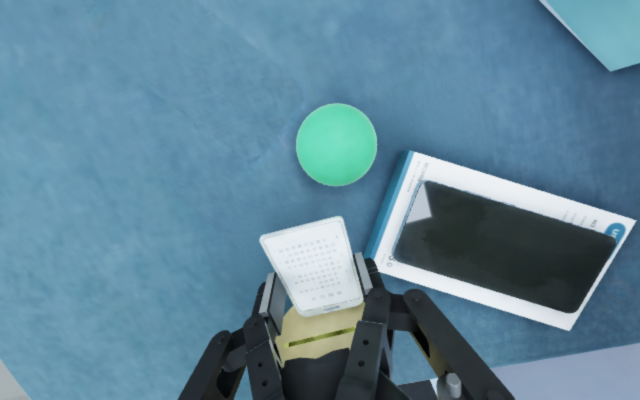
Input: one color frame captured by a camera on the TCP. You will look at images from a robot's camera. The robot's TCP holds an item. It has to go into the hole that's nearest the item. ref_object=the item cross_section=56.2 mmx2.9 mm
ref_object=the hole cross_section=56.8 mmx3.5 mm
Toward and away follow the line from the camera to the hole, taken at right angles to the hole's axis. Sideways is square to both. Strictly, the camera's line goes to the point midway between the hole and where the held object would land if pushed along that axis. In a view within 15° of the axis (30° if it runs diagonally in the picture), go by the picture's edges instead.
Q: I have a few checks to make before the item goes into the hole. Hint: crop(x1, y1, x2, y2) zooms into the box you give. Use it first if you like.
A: crop(230, 210, 410, 390)
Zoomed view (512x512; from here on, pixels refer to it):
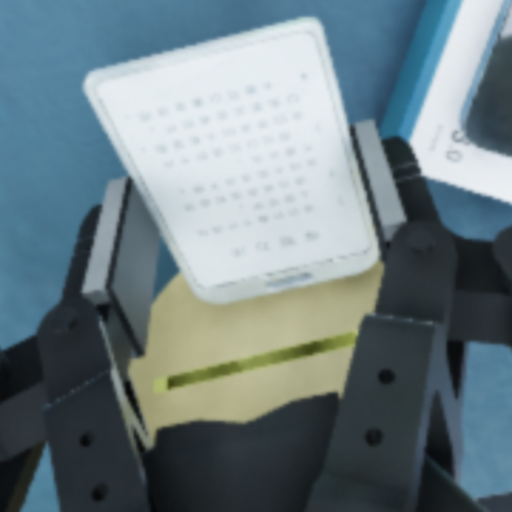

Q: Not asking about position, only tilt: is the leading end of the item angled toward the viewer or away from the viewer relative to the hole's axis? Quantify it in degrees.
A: 3° away

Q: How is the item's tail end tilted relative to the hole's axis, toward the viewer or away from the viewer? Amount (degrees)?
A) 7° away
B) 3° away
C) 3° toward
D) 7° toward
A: C

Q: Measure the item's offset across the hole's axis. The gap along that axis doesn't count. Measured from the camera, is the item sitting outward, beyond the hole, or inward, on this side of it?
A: Outward

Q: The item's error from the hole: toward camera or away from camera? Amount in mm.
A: Away from camera, 13.1 mm.

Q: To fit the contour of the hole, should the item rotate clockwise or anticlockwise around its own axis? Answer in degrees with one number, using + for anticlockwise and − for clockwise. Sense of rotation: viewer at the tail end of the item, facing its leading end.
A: -1

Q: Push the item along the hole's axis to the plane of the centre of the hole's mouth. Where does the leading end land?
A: (293, 289)

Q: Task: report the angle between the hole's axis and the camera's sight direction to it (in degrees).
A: 33

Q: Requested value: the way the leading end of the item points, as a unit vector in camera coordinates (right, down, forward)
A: [0.25, 0.81, 0.54]

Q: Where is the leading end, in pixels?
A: (291, 285)

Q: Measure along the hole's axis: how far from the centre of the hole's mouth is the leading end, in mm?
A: 2.3 mm

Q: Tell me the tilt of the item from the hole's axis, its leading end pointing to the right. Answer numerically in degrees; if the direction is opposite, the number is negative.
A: -3

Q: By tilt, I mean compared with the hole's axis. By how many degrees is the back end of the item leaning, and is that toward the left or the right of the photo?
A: 3°, toward the right.

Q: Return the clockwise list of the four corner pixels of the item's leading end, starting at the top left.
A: (217, 297), (366, 263), (368, 272), (217, 306)

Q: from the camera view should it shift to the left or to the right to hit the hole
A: to the left

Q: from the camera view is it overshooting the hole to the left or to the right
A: to the right

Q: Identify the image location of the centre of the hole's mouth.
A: (262, 360)

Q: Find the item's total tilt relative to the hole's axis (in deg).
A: 4
